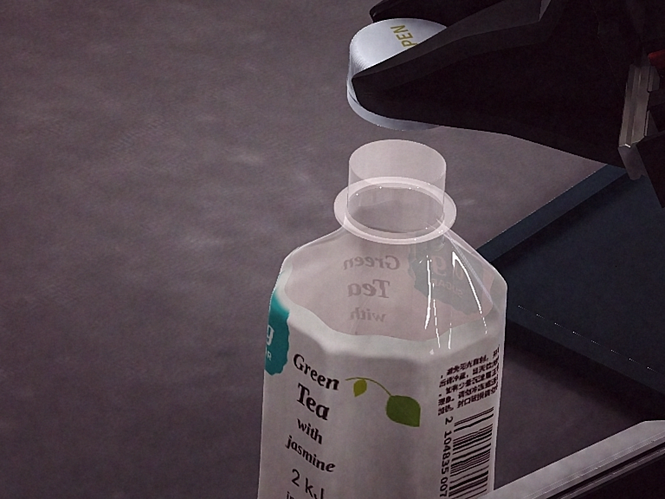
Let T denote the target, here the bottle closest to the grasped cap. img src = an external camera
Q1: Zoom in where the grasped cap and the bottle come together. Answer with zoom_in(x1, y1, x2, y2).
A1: zoom_in(300, 30, 510, 240)
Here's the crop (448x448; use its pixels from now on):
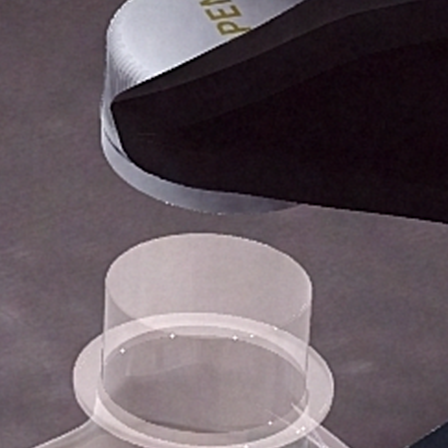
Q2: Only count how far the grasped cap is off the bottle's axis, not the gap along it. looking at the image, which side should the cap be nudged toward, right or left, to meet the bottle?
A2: left
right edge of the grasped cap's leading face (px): (355, 153)
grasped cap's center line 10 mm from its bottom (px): (233, 73)
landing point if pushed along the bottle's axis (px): (221, 254)
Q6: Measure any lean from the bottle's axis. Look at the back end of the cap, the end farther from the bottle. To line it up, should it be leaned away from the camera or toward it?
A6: Away
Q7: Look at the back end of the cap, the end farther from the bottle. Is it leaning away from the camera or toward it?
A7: Toward it
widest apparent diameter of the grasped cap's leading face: 253 px
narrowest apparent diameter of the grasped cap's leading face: 136 px
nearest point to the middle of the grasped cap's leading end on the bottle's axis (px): (215, 174)
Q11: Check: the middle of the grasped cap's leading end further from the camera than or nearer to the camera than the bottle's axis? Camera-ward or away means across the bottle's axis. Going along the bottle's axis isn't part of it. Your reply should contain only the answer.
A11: further
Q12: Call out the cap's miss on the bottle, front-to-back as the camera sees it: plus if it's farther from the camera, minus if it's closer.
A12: +6.9 mm
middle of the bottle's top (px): (209, 283)
